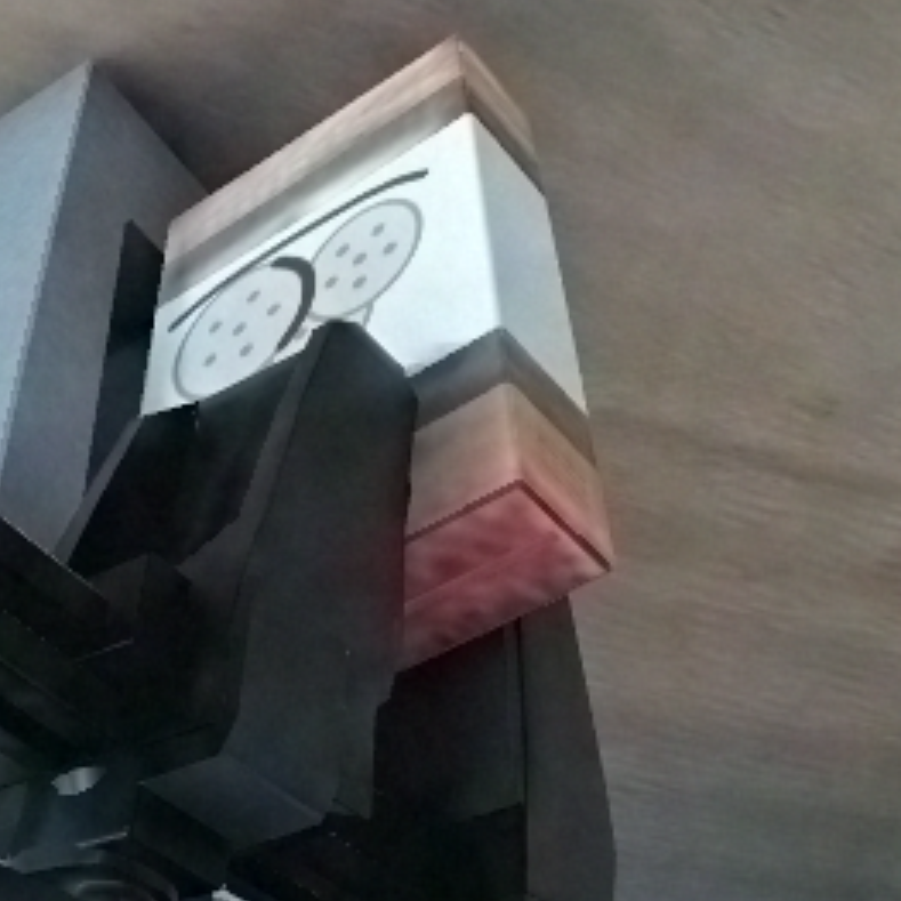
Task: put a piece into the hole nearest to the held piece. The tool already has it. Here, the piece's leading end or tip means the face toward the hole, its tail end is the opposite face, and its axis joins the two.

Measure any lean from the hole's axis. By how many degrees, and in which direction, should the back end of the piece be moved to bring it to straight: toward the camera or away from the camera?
4°, away from the camera
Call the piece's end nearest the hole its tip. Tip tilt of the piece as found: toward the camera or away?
As found, the tip is tilted 4° away from the camera.
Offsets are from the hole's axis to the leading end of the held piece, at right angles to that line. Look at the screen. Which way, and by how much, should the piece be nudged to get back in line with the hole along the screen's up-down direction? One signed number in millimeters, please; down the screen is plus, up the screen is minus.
-2.5 mm
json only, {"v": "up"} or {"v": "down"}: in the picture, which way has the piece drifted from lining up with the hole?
{"v": "down"}
